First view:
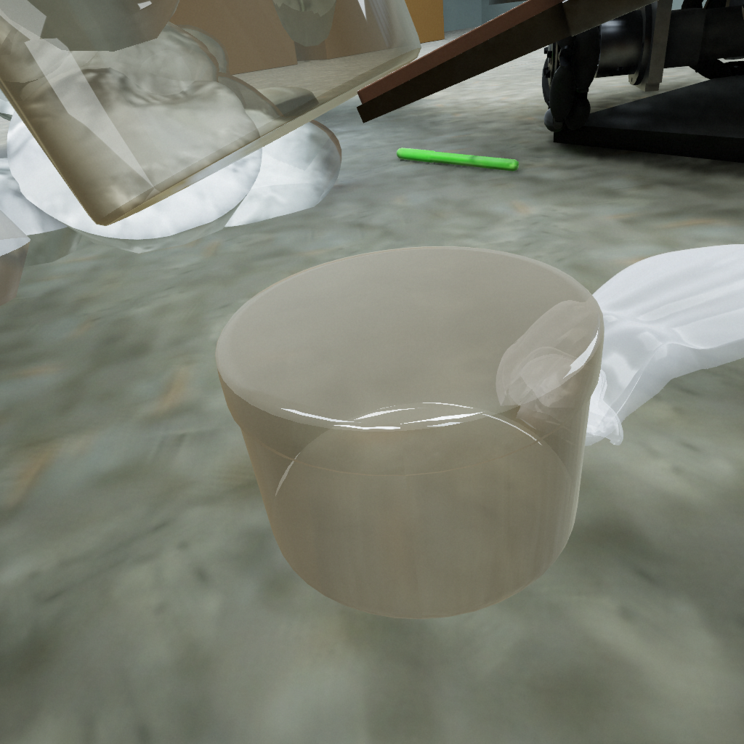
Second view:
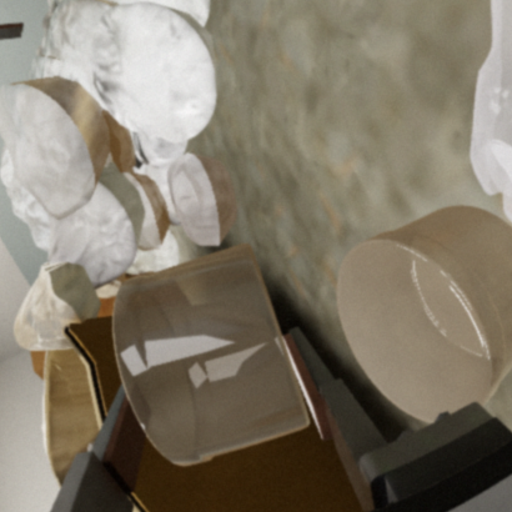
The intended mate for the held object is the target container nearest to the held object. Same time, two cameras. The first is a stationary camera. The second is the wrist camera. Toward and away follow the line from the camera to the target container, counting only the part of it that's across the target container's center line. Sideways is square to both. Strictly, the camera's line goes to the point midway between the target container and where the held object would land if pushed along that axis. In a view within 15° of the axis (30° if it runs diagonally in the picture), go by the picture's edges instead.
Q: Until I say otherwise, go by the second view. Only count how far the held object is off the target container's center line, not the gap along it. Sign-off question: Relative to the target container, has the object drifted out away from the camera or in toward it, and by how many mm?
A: Out away from the camera, 24.2 mm
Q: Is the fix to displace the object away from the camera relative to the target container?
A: No
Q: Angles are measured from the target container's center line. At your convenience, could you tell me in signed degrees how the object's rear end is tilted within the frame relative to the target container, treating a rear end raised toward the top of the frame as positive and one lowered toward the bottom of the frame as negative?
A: +11°
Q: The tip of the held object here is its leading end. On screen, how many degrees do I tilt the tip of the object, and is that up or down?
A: 11°, up
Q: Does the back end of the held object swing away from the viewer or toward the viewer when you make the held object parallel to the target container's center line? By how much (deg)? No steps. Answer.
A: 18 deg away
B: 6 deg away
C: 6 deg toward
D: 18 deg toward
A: D
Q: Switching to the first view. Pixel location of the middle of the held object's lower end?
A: [261, 143]
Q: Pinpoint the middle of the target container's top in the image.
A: [402, 311]
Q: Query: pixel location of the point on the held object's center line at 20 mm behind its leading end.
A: [219, 64]
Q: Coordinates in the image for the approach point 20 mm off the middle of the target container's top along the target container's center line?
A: [395, 233]
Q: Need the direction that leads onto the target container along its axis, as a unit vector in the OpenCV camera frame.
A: [0.11, 0.85, 0.52]
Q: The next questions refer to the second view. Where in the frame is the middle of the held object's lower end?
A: [280, 333]
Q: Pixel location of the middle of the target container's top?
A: [401, 340]
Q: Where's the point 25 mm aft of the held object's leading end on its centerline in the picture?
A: [229, 350]
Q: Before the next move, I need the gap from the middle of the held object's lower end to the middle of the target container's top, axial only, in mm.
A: 39.1
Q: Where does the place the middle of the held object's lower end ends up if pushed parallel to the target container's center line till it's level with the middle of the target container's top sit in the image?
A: [344, 299]
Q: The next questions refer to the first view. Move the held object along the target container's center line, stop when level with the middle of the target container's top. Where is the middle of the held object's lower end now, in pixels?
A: [290, 285]
